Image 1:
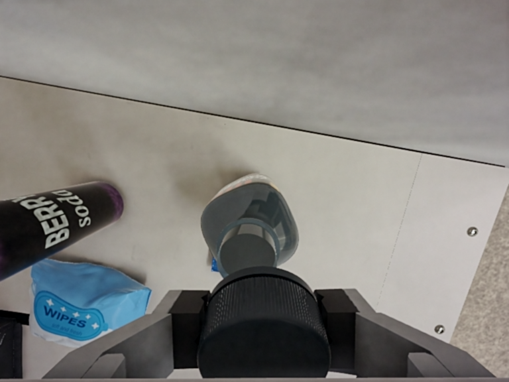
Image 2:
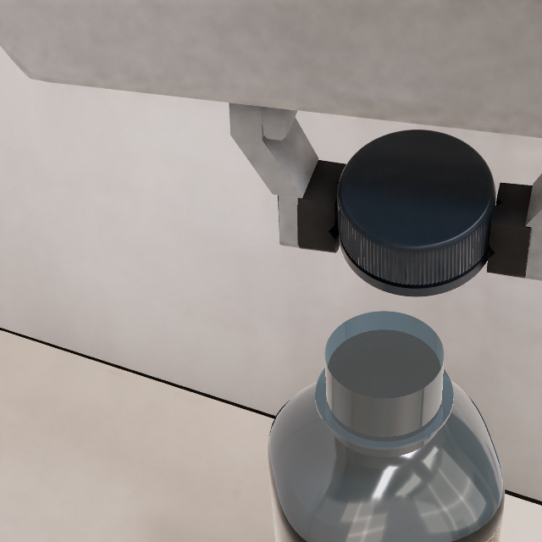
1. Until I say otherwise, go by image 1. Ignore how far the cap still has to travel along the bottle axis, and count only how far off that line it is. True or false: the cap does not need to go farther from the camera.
False
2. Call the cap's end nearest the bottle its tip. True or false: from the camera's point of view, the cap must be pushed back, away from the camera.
True
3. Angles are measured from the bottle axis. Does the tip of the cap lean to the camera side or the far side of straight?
It leans to the camera side, by 10.4°.
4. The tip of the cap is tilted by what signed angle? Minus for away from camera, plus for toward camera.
+10.4°
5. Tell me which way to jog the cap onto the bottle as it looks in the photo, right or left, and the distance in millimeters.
Left, 7 millimeters
